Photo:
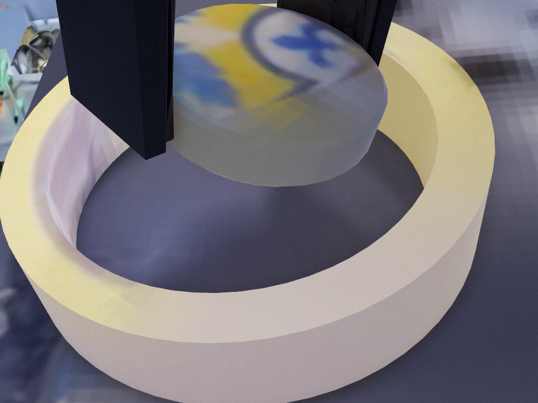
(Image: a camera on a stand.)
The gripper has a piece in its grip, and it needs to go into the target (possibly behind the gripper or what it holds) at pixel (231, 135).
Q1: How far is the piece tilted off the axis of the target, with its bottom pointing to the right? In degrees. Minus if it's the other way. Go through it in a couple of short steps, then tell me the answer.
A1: Bottom at [257, 113]
10 mm back along its center line: [268, 70]
If it were straight, that would be at [252, 70]
The difference has a component of 16.4 px to the right
At about 5.57 px/mm, that's 16.4 / 5.57 = 2.9 mm
Its top leans asin(2.9 / 10) = 17° that way, so its bottom points to the left
So: -17
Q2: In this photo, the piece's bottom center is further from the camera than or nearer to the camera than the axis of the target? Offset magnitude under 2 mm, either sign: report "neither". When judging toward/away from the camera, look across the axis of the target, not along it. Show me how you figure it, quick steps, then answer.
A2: Bottom at [257, 113], target at [231, 135]
Gap along the axis ≈ 9.0 mm
Pushed straight in, it lands at [262, 148]
Its miss has a component of 17.8 px nearer to the camera
Scale that way ≈ 3.19 px/mm
Offset = 17.8 / 3.19 = 5.6 mm
So: Nearer
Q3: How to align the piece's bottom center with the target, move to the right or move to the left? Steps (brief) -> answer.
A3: Bottom at [257, 113], target at [231, 135]
Gap along the axis ≈ 9.0 mm
Pushed straight in, it lands at [262, 148]
Its miss has a component of 28.2 px to the right
Scale that way ≈ 4.89 px/mm
Offset = 28.2 / 4.89 = 5.8 mm
So: Left
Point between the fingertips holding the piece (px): [230, 77]
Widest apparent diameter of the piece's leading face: 224 px
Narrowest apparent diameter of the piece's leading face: 136 px
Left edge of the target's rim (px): [44, 167]
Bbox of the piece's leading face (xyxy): [146, 50, 366, 192]
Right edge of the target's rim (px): [431, 102]
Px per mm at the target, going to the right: 4.8
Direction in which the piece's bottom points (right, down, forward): [-0.12, 0.65, 0.75]
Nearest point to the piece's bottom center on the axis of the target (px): [225, 101]
